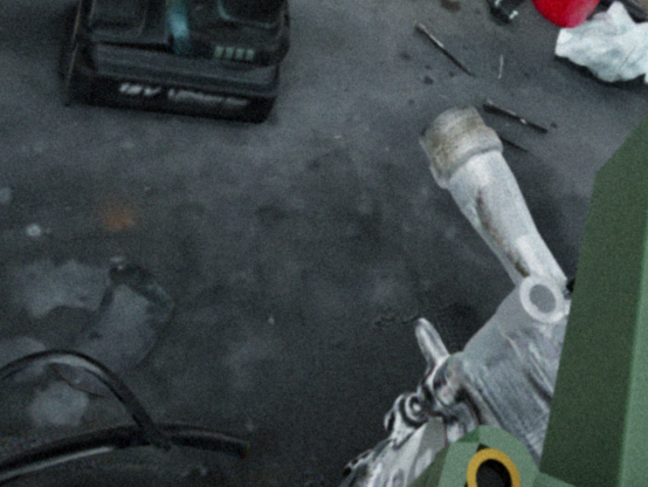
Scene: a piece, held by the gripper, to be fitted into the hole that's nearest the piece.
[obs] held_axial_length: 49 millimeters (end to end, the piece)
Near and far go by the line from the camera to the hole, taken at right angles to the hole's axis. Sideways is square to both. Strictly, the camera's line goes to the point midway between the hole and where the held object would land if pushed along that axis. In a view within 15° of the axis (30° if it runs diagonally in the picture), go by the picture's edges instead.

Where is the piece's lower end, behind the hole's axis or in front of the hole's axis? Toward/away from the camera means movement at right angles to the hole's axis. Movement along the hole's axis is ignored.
in front
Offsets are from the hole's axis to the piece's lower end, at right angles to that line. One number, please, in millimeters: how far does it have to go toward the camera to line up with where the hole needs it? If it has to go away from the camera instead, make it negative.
-3.5 mm
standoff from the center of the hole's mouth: 12.3 mm
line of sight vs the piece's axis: 45.9°
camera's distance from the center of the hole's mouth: 20.7 cm
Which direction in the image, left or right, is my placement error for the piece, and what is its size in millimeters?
Right, 4.1 mm
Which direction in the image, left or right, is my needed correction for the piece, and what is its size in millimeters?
Left, 4.1 mm
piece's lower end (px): [575, 291]
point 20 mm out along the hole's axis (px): [589, 248]
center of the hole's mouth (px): [543, 298]
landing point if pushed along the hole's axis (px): [547, 321]
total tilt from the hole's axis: 1.7°
